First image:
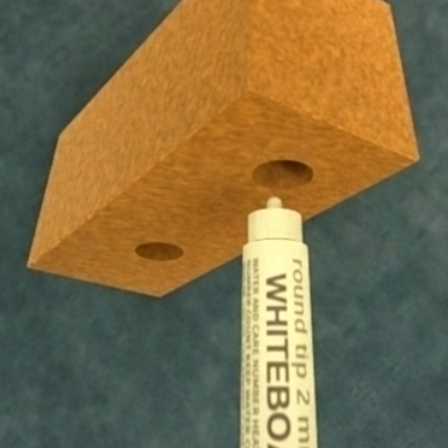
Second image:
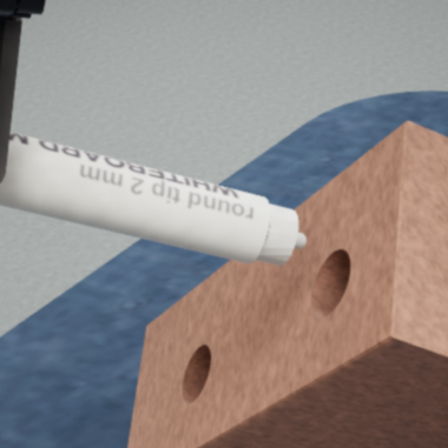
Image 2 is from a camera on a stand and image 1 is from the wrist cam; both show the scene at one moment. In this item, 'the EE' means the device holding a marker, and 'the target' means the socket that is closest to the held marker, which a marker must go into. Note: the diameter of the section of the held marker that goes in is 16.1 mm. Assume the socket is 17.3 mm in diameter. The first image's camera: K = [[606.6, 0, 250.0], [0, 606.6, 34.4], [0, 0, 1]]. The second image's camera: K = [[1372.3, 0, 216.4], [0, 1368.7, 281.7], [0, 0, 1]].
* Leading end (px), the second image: (305, 242)
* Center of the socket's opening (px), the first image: (282, 175)
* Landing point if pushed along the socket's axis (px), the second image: (341, 255)
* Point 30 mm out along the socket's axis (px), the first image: (285, 285)
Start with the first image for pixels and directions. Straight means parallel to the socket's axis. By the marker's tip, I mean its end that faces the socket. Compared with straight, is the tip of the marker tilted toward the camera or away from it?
The tip is tilted 7° toward the camera.
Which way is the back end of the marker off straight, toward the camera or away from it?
Away from the camera, by 7°.
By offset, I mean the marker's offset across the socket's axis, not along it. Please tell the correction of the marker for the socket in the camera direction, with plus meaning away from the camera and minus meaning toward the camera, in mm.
+6.6 mm
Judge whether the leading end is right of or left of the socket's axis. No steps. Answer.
Left
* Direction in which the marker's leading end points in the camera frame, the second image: [0.92, 0.21, 0.33]
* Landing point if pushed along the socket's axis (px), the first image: (273, 163)
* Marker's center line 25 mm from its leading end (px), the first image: (276, 300)
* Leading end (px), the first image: (274, 197)
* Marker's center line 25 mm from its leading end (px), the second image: (208, 218)
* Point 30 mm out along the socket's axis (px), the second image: (221, 243)
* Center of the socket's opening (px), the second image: (330, 283)
